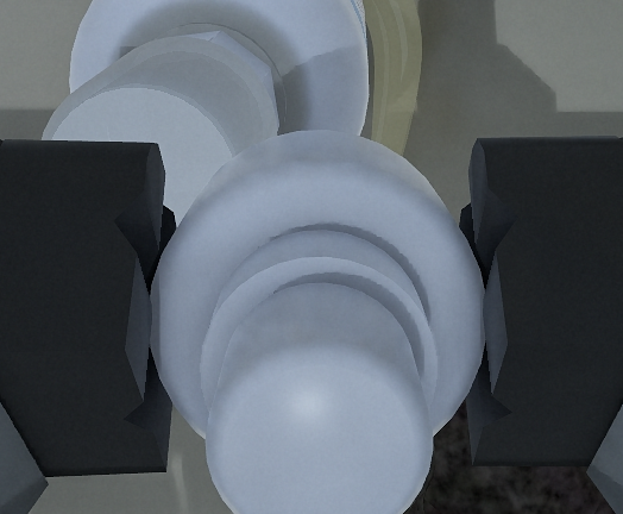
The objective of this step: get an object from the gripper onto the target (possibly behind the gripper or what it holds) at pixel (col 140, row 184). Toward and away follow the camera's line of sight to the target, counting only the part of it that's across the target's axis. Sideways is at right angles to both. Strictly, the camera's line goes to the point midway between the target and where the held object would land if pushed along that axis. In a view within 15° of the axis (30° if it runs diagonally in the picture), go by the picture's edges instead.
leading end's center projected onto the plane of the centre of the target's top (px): [320, 256]
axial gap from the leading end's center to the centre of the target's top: 3.6 mm
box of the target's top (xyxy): [36, 81, 243, 280]
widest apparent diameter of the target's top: 212 px
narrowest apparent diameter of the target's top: 196 px
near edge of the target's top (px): [177, 88]
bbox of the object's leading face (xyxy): [177, 130, 458, 402]
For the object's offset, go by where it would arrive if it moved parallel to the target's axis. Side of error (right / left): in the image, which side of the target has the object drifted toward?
Right
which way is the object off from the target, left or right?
right
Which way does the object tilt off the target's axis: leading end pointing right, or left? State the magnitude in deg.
0°
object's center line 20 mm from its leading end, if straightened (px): [306, 379]
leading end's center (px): [318, 270]
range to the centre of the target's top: 8.4 cm
